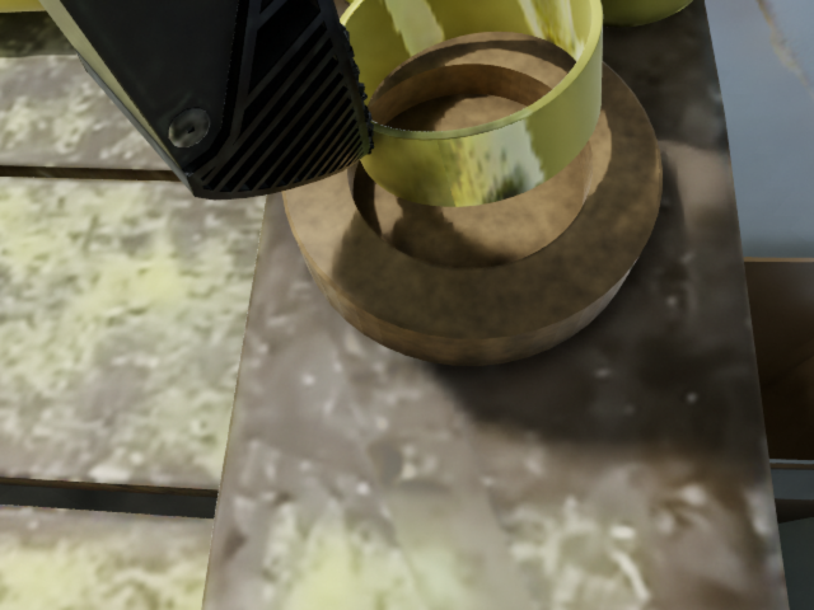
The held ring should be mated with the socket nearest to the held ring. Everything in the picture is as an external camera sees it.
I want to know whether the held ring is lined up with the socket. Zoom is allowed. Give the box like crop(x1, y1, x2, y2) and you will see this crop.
crop(270, 0, 720, 450)
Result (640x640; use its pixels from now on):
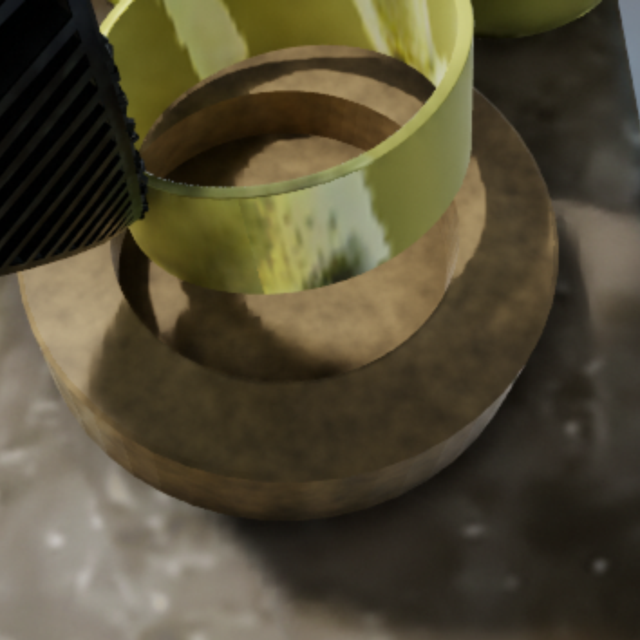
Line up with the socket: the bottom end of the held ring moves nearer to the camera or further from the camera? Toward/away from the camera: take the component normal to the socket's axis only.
nearer
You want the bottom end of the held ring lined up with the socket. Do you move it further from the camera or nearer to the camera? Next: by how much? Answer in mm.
nearer, 7.4 mm
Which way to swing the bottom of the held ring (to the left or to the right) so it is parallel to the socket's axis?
left
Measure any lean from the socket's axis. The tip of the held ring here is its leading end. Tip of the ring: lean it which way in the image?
Left
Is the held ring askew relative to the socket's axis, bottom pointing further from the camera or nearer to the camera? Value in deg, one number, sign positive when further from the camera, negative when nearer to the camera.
-7
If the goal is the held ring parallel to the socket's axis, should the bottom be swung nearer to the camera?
no
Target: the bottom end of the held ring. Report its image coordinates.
(289, 159)
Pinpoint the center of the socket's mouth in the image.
(283, 226)
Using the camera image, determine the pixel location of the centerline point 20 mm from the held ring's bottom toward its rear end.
(267, 47)
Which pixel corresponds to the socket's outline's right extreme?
(460, 234)
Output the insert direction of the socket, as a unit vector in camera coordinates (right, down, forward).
[0.05, 0.38, 0.92]
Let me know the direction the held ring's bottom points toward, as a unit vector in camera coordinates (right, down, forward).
[0.23, 0.49, 0.84]
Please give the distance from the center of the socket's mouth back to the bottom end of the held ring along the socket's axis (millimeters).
6.4 mm
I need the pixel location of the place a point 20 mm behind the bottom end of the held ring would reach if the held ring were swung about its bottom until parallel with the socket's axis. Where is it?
(296, 58)
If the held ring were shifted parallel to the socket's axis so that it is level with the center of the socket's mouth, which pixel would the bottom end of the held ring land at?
(288, 186)
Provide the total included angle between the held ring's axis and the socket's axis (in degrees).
13°
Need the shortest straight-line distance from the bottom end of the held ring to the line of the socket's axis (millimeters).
7.5 mm
